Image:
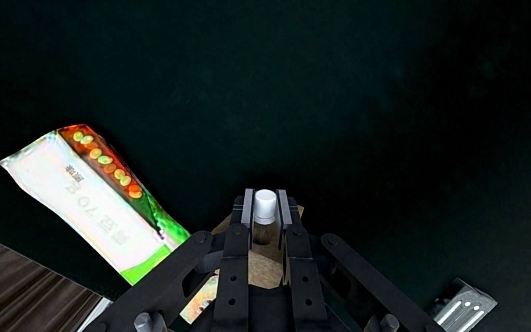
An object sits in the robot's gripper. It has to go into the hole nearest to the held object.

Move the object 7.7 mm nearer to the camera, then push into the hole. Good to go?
Not yet. Swing the object's rear end 8.1 deg to the right and 11.3 deg further from the camera, pivoting on its leading end. Then make that move, and guide it straight in.
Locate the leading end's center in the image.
(263, 216)
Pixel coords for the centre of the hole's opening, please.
(259, 236)
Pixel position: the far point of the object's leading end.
(265, 208)
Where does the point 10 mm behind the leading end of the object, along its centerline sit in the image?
(264, 205)
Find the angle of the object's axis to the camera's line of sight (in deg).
50.6
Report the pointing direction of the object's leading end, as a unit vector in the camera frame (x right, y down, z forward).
[-0.07, 0.90, 0.44]
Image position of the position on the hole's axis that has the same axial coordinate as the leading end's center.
(262, 221)
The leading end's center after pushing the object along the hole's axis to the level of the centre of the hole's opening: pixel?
(260, 230)
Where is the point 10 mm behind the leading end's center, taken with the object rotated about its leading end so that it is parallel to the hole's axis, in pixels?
(267, 204)
